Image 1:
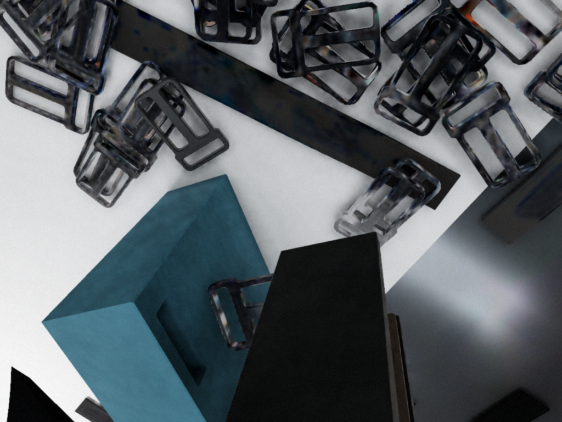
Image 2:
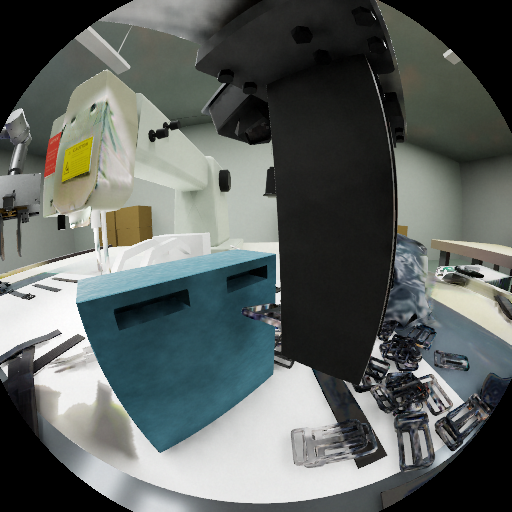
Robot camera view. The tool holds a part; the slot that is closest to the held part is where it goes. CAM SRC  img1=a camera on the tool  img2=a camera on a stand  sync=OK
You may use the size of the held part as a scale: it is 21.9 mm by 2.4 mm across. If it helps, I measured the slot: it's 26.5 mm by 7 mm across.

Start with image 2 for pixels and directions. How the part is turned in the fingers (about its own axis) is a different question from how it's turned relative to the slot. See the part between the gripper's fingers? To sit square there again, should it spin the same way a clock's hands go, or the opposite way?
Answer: It should spin the opposite way to a clock's hands, by 15°.
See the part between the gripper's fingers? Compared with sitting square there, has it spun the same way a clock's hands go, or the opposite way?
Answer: It has spun the same way as a clock's hands, by 15°.
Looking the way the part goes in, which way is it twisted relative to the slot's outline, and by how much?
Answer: Clockwise, 14°
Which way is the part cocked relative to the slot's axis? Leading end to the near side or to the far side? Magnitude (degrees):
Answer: 0°
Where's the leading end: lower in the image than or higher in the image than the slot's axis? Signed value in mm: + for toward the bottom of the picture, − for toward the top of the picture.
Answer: 12
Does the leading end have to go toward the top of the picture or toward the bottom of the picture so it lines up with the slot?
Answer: up
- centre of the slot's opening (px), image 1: (182, 343)
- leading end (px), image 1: (218, 318)
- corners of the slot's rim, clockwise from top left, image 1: (166, 297), (206, 368), (198, 387), (155, 314)
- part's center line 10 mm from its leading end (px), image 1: (248, 312)
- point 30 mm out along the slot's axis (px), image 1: (284, 325)
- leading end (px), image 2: (256, 307)
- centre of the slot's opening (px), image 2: (249, 278)
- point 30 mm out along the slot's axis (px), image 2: (311, 292)
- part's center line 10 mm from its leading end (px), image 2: (275, 313)
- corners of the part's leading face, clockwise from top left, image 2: (239, 307), (270, 302), (270, 307), (239, 313)
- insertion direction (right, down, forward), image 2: [-0.76, -0.11, 0.64]
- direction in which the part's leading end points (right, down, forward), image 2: [-0.76, -0.11, 0.64]
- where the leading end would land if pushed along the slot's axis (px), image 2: (246, 303)
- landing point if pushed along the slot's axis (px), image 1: (200, 321)
